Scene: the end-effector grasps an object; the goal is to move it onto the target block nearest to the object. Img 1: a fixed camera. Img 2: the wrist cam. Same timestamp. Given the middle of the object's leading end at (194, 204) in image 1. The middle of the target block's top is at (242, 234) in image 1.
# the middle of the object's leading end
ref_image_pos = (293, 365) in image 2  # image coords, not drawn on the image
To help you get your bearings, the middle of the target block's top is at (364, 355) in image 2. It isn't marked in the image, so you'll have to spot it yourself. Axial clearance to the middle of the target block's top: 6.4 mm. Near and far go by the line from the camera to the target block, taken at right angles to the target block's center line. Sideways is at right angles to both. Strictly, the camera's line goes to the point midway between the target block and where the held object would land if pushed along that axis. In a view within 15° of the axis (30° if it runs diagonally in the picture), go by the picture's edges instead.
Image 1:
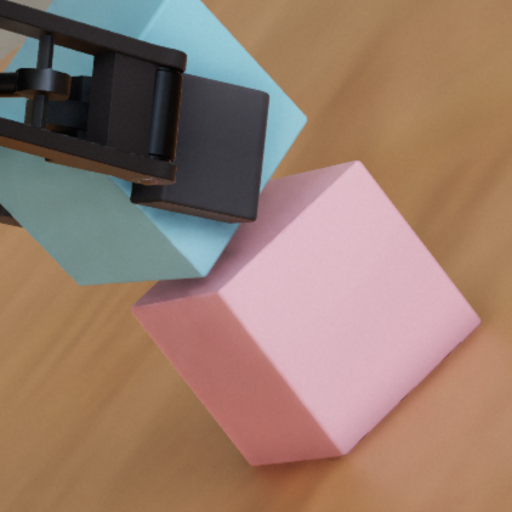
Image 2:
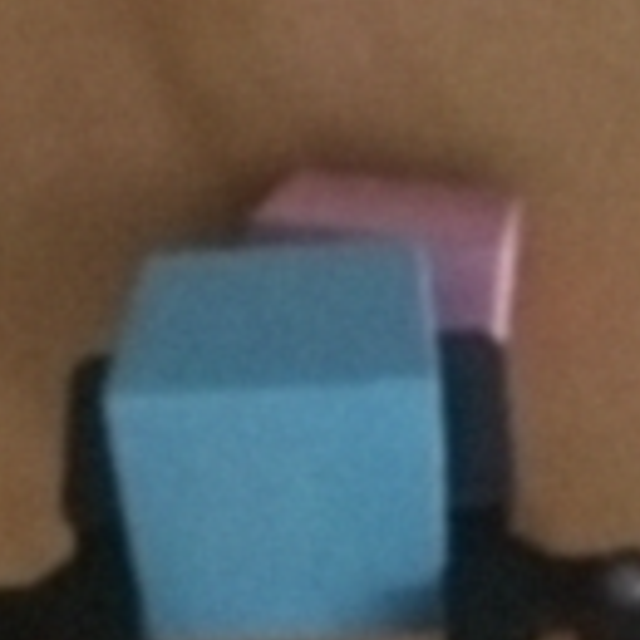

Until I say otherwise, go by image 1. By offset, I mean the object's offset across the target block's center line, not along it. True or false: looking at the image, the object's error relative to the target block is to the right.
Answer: False
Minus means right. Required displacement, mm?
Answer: -3 mm
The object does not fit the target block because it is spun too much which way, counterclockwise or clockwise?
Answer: counterclockwise
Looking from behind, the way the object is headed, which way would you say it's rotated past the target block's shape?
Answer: Counterclockwise.
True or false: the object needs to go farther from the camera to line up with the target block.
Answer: False
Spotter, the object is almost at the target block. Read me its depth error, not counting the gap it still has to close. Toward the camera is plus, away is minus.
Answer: -6 mm
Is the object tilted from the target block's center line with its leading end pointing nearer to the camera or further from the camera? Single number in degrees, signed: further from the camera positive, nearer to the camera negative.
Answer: +14
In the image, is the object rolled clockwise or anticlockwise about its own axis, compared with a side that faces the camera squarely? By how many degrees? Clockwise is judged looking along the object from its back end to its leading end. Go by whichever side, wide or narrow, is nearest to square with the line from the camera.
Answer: Anticlockwise, 29°
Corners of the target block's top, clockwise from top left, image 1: (125, 309), (265, 178), (361, 156), (217, 292)
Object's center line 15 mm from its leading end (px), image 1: (129, 134)
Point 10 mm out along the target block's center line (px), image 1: (200, 179)
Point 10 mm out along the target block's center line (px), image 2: (349, 384)
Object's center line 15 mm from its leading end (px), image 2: (288, 438)
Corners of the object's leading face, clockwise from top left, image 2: (144, 253), (421, 235), (432, 467), (179, 480)
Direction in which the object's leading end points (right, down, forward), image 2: [0.05, -0.40, 0.91]
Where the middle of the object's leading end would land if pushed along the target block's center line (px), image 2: (305, 348)
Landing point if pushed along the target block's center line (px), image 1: (220, 238)
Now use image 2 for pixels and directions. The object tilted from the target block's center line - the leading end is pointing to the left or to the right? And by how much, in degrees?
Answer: Left, 14°
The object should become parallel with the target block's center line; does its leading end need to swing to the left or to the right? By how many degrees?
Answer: Right, 14°
